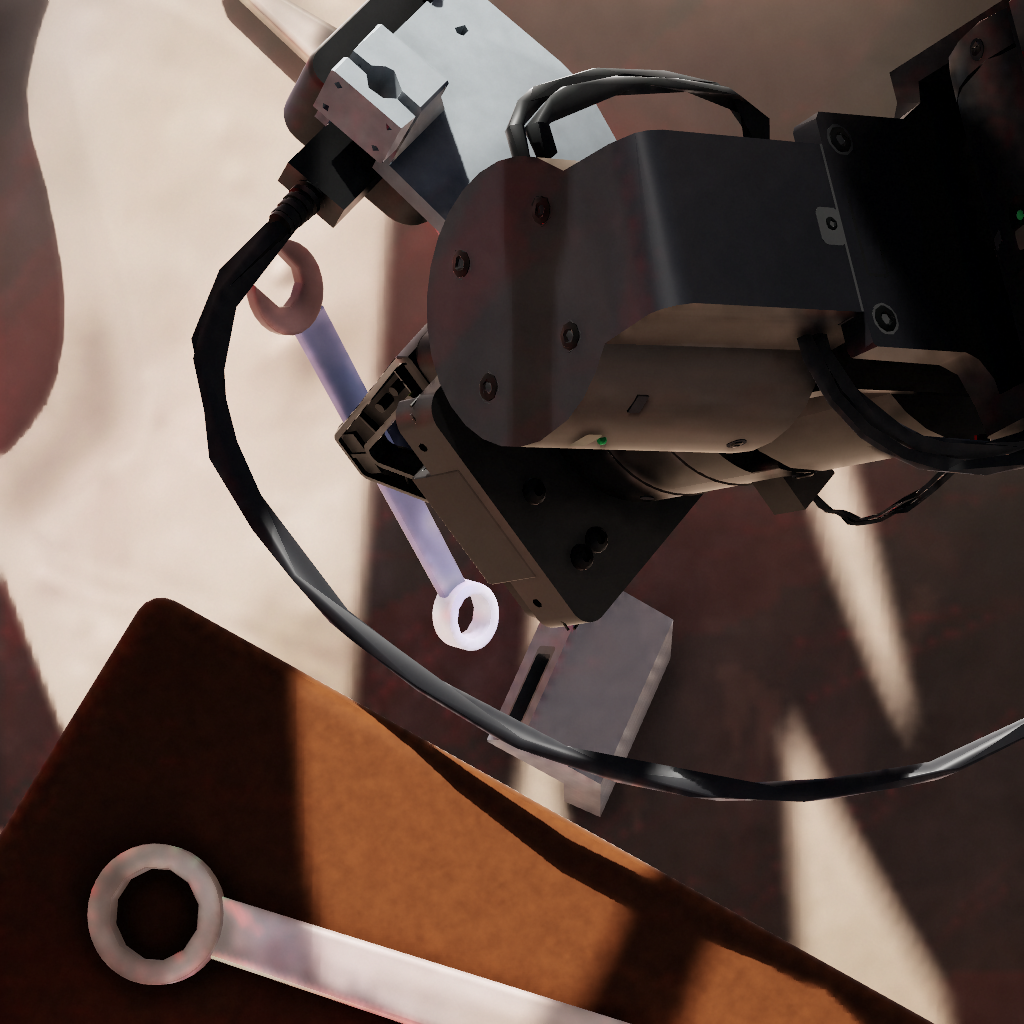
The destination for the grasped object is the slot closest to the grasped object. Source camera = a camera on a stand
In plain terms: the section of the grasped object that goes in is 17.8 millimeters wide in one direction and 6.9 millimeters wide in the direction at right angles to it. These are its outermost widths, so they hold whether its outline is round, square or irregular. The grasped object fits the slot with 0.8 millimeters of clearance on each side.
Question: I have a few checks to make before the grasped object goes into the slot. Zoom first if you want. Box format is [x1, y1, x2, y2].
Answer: [280, 390, 670, 780]
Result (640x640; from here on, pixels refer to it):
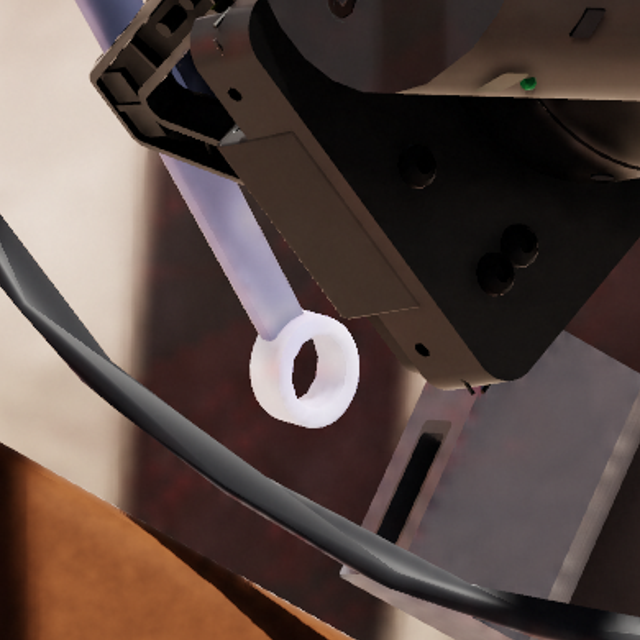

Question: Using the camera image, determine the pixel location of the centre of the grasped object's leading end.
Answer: (329, 411)

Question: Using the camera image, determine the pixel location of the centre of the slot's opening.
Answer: (408, 488)

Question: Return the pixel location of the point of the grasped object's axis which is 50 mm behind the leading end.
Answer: (194, 161)

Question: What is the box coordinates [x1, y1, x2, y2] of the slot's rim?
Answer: [371, 431, 446, 545]

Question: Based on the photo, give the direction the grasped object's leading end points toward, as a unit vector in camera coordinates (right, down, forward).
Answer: [0.40, 0.76, 0.51]

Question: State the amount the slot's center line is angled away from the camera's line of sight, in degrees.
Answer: 68°

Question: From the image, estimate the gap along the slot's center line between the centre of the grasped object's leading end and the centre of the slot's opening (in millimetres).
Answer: 15.1 mm

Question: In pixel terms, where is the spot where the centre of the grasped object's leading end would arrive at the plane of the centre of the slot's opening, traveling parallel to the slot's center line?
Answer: (408, 456)

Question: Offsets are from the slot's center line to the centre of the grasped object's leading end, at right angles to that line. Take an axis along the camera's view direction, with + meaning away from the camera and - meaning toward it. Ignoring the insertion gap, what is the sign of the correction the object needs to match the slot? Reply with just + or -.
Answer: -

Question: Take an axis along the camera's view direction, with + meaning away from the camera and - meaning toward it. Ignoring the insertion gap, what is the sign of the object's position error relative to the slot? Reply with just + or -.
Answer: +

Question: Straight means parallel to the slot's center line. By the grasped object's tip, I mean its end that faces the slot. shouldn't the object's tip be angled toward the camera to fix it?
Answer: yes

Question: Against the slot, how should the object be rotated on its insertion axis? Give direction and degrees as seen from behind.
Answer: Clockwise 8°

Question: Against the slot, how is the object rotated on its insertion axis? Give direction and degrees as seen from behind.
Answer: Anticlockwise 8°

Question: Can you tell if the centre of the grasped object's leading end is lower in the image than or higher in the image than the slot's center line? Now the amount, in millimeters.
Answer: Higher, 4.3 mm

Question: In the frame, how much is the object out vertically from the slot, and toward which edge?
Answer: 4.3 mm, toward the top edge
